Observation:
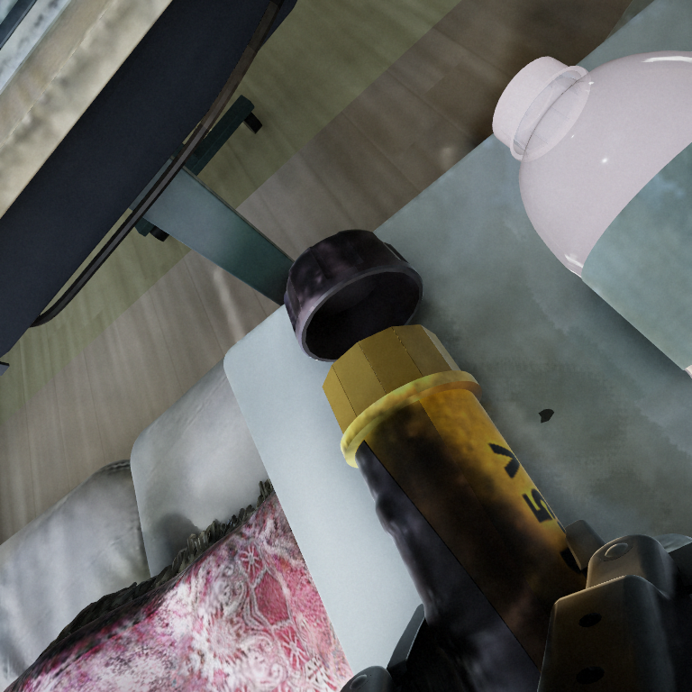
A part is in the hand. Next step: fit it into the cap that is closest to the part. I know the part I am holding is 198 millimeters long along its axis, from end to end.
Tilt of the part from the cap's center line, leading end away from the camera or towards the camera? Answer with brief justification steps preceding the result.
If it were straight, the part would be seen about 65° from end-on
It's seen about 61° from end-on
Its rear end leans 65 - 61 = 4° towards the camera, so its leading end points away from the camera
=> Away
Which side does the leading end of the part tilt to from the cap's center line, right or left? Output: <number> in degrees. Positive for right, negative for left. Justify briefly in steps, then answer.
Leading end at [380, 368]
50 mm back along its center line: [454, 498]
If it were straight, that would be at [457, 498]
The difference has a component of 1.6 px left
At about 3.35 px/mm, that's 1.6 / 3.35 = 0.5 mm
Its rear end leans asin(0.5 / 50) = 1° that way, so its leading end points right
=> +1
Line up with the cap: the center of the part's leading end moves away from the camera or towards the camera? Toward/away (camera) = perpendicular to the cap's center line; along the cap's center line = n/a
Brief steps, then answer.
Leading end at [380, 368], cap at [364, 319]
Gap along the axis ≈ 18.3 mm
Pushed straight in, it lands at [359, 331]
Its miss has a component of 7.4 px away from the camera
Scale that way ≈ 1.36 px/mm
Offset = 7.4 / 1.36 = 5.4 mm
=> Towards
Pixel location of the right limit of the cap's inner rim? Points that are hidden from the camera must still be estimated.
[418, 287]
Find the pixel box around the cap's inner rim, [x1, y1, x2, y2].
[305, 271, 419, 359]
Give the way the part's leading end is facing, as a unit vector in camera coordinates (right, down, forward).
[-0.39, -0.73, 0.56]
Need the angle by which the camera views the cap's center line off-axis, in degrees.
58 degrees
